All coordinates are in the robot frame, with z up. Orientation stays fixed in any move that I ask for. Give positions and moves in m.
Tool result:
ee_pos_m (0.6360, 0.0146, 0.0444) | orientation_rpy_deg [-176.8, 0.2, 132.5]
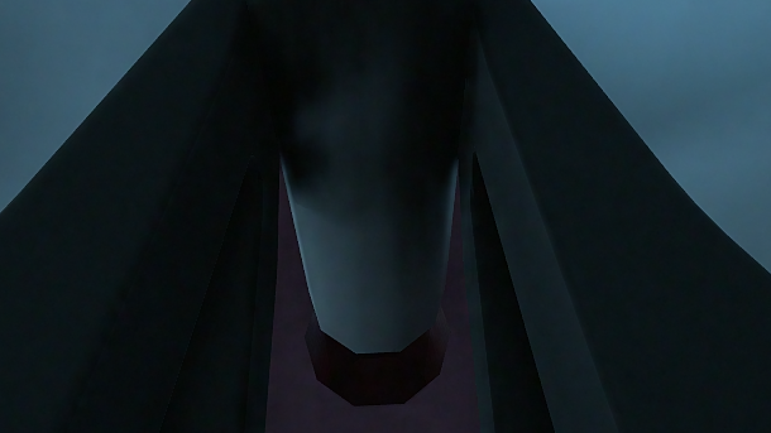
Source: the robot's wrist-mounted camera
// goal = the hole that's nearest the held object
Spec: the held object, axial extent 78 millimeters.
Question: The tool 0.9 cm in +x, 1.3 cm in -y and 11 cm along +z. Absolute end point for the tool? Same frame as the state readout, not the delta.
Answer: (0.6450, 0.0016, 0.1544)
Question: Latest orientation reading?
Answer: [-176.8, 0.2, 132.5]
